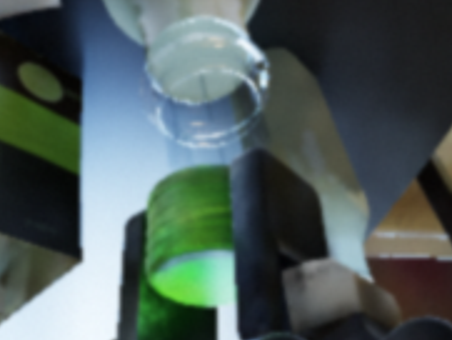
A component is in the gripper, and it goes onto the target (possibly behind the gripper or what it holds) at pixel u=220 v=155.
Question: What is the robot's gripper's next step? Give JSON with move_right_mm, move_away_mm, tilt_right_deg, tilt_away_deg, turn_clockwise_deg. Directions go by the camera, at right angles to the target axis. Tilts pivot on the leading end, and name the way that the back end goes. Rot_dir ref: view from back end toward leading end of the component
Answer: {"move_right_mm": 3.6, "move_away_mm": -9.4, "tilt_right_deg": 7, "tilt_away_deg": -3, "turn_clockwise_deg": 0}
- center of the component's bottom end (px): (211, 202)
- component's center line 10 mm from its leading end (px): (213, 245)
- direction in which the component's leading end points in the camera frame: [-0.06, -0.72, 0.69]
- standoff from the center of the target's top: 3.5 mm
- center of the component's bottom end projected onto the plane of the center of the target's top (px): (208, 189)
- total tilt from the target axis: 8 deg
